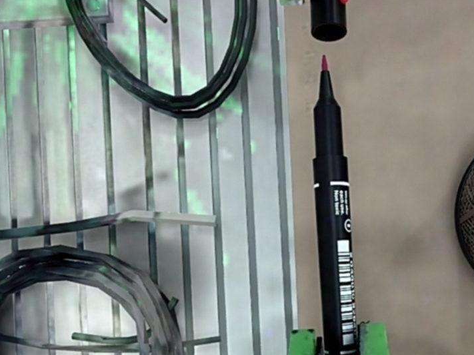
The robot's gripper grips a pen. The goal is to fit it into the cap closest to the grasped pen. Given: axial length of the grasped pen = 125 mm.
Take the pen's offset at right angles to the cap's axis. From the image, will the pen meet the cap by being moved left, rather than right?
No
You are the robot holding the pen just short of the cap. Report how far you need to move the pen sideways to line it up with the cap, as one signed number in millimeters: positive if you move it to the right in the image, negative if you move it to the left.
+1.8 mm
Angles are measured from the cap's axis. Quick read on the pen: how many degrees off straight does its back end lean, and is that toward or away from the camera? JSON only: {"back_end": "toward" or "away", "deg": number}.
{"back_end": "away", "deg": 4}
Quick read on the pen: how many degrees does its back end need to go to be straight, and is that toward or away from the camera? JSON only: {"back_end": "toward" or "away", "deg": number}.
{"back_end": "toward", "deg": 4}
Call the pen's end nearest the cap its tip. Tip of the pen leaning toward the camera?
Yes
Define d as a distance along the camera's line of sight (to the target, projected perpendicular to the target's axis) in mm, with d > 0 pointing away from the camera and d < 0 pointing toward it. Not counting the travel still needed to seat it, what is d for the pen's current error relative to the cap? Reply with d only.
1.9
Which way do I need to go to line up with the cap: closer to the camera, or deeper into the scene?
Closer to the camera.
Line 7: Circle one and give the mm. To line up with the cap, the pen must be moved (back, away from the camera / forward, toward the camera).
Forward, toward the camera, 1.9 mm
